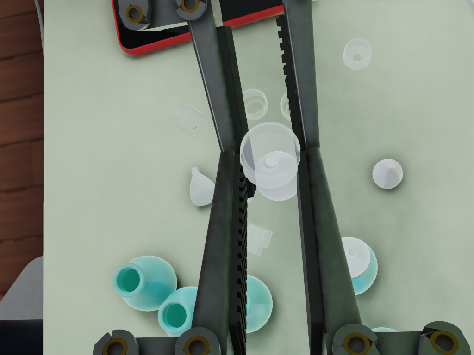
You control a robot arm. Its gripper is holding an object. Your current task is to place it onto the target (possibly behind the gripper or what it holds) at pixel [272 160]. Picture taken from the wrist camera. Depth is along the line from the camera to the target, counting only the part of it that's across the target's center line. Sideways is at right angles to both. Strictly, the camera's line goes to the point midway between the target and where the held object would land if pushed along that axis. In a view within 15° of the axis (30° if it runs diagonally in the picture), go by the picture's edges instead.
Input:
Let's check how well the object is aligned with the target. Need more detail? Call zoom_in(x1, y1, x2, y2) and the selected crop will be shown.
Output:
zoom_in(220, 140, 320, 240)
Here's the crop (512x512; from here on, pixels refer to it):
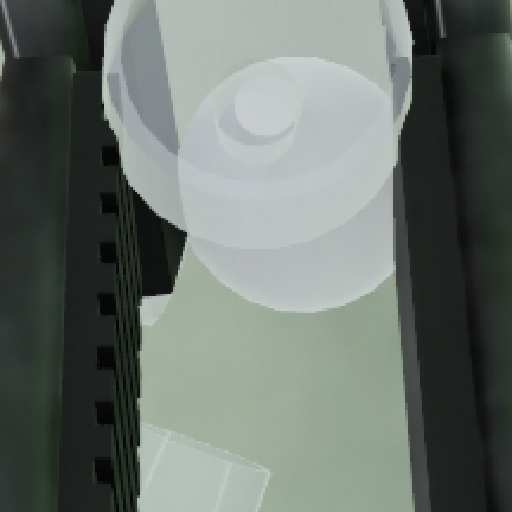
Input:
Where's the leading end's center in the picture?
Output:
[256, 128]
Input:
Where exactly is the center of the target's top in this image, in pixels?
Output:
[266, 105]
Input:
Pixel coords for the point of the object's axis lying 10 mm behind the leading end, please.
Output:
[257, 84]
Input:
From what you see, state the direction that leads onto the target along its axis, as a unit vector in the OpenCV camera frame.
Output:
[0.18, 0.25, 0.95]
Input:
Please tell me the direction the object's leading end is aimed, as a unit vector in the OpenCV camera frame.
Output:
[0.05, 0.26, 0.96]
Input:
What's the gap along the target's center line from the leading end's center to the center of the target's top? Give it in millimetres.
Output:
8.2 mm
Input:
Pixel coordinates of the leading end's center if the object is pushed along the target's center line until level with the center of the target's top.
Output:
[269, 159]
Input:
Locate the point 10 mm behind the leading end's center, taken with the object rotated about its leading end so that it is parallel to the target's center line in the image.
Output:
[237, 87]
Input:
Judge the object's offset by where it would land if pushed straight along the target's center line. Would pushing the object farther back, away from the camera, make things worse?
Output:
No
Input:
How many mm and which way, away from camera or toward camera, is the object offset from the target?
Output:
3.8 mm toward the camera.
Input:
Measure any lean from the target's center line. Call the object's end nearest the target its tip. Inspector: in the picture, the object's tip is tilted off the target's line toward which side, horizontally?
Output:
Left
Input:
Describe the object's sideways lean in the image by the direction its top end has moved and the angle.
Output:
Right, 6.9°
